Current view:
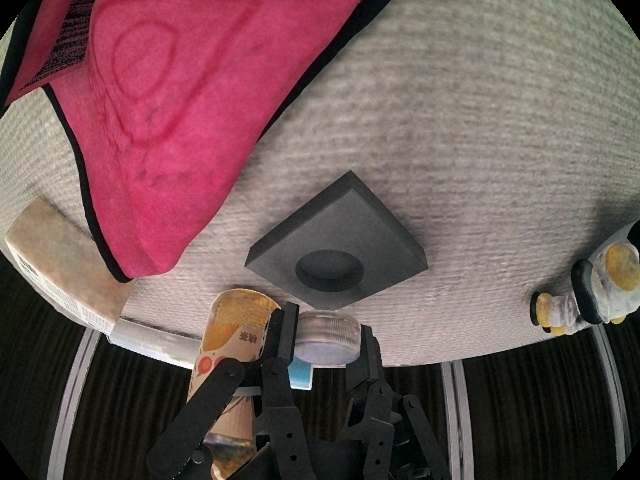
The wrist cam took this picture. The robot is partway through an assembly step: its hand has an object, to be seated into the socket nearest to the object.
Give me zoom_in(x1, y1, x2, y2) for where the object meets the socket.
zoom_in(240, 180, 440, 380)
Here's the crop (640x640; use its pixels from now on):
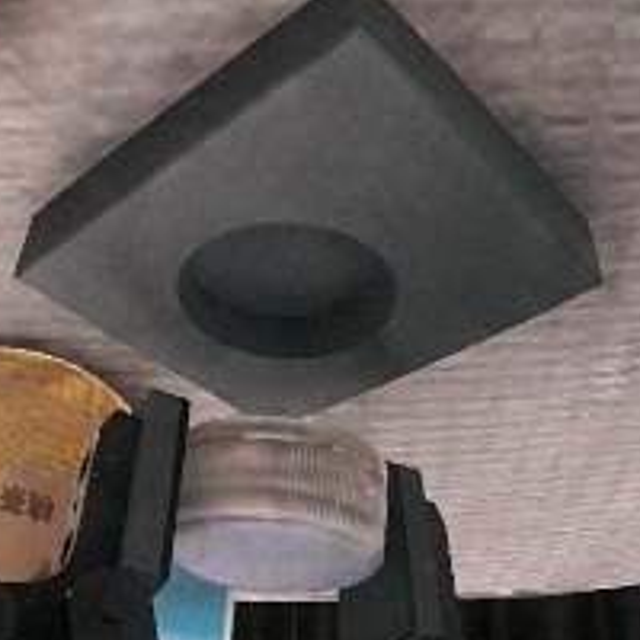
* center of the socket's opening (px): (287, 298)
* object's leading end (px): (274, 469)
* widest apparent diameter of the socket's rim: 221 px
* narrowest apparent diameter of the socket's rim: 136 px
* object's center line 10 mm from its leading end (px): (270, 520)
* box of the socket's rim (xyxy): [176, 222, 397, 359]
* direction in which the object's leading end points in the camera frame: [0.09, -0.70, 0.71]
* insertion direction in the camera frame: [0.07, -0.71, 0.70]
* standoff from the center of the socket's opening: 28 mm
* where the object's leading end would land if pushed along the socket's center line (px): (282, 343)

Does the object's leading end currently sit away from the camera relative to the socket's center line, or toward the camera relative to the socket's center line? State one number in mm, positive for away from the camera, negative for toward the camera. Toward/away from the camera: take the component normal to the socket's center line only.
15

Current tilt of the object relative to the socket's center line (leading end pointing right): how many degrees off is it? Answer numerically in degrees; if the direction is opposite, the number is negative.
1

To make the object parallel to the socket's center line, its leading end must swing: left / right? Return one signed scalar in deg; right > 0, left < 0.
-1

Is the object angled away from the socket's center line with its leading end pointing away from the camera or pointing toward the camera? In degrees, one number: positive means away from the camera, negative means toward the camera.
0
